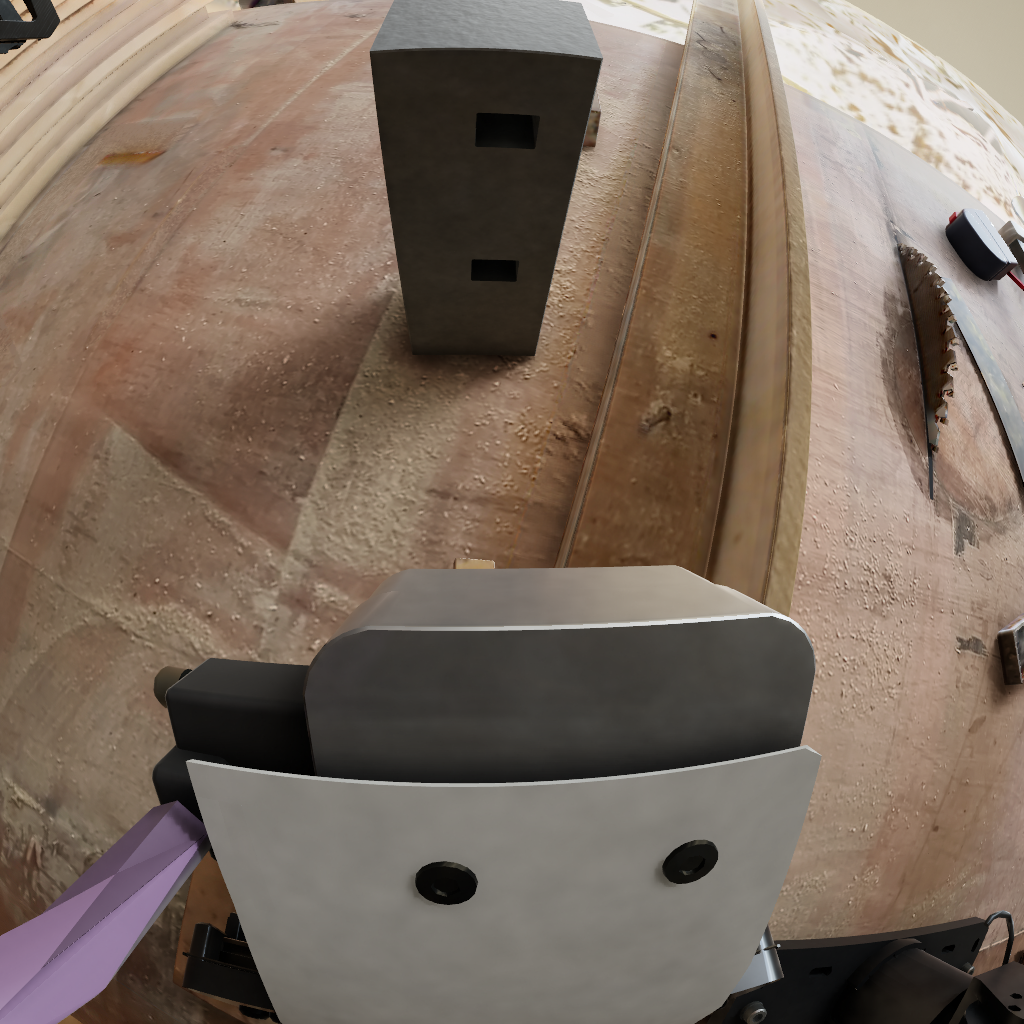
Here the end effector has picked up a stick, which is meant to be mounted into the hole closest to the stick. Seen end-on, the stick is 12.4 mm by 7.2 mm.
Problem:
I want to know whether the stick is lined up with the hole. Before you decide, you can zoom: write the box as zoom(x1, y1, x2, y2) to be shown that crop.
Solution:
zoom(140, 180, 670, 710)
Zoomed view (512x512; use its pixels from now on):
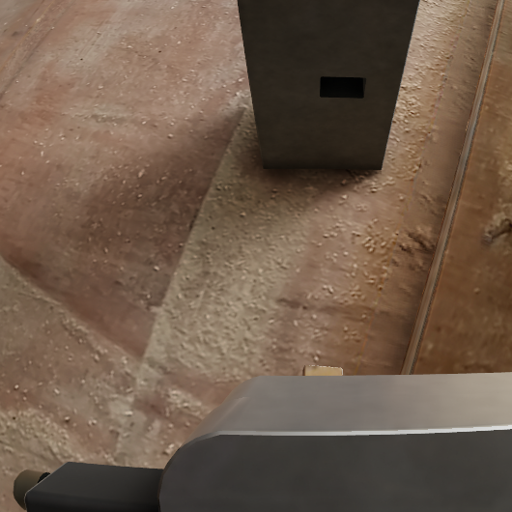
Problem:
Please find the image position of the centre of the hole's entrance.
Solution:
(342, 87)
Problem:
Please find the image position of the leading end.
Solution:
(322, 367)
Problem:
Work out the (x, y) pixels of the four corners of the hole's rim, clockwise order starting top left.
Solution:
(320, 76), (366, 77), (363, 98), (319, 97)
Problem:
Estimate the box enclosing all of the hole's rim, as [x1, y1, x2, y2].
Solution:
[319, 76, 366, 98]
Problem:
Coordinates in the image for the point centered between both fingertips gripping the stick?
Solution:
(323, 491)
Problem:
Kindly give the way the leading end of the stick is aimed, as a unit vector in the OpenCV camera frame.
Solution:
[-0.02, -0.96, 0.28]
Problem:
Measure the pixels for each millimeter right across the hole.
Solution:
2.6
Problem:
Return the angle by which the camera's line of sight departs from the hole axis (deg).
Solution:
48 deg
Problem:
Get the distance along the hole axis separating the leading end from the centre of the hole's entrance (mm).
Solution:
106 mm
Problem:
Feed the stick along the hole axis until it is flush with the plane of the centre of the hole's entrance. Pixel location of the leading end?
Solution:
(324, 105)
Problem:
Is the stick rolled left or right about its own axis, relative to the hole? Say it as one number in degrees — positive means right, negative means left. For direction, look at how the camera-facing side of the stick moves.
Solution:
6
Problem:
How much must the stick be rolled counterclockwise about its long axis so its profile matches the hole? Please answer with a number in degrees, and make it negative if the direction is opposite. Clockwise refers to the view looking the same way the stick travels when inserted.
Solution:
6
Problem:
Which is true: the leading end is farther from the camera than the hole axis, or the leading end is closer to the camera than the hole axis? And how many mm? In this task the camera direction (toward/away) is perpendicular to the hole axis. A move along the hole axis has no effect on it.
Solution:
farther, 11 mm
